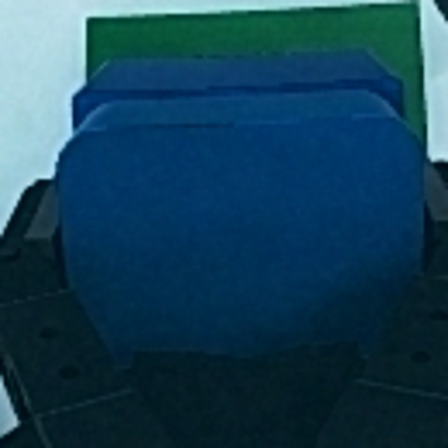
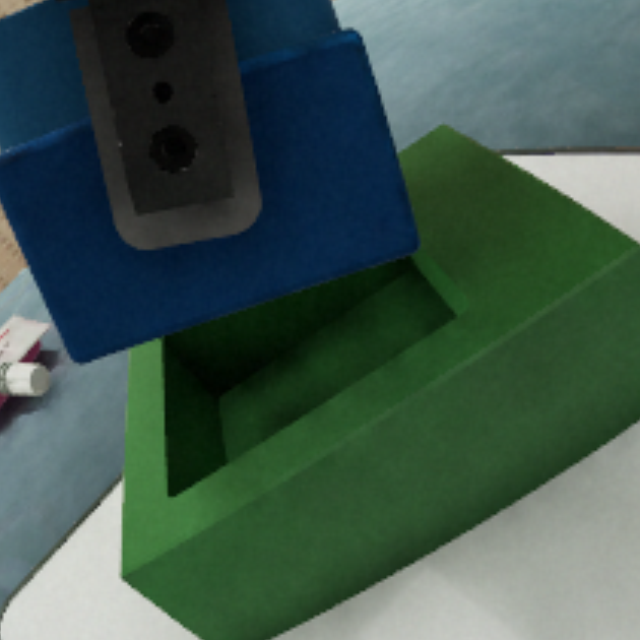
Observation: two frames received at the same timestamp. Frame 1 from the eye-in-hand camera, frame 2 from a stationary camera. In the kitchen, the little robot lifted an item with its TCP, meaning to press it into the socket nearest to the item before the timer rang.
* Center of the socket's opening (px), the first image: (251, 179)
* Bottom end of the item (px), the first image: (243, 182)
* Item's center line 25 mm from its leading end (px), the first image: (244, 220)
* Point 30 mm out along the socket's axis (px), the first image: (235, 183)
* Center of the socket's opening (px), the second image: (284, 323)
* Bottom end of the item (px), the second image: (236, 260)
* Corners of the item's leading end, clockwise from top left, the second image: (112, 268), (349, 188), (425, 253), (73, 371)
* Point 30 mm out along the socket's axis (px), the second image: (201, 219)
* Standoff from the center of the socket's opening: 18.3 mm
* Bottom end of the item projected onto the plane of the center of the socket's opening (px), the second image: (285, 322)
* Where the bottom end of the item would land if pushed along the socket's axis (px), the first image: (252, 180)
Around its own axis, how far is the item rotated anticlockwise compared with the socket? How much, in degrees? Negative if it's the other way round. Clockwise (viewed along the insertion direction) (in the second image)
0.3
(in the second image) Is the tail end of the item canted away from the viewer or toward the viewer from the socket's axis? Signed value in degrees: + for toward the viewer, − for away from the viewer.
-4.5
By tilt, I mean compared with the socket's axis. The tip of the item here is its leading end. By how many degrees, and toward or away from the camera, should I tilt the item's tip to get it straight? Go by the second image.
4.5 degrees, away from the camera.
